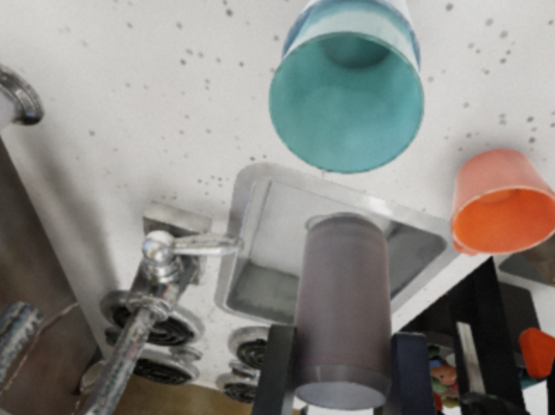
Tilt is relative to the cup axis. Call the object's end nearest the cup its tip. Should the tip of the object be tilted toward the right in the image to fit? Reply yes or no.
yes

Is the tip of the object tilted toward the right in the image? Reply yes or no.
no

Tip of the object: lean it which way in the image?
Right

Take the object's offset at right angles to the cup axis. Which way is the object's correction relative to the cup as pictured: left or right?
Left

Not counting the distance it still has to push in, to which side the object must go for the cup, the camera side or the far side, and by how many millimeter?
To the camera side, 34 mm.
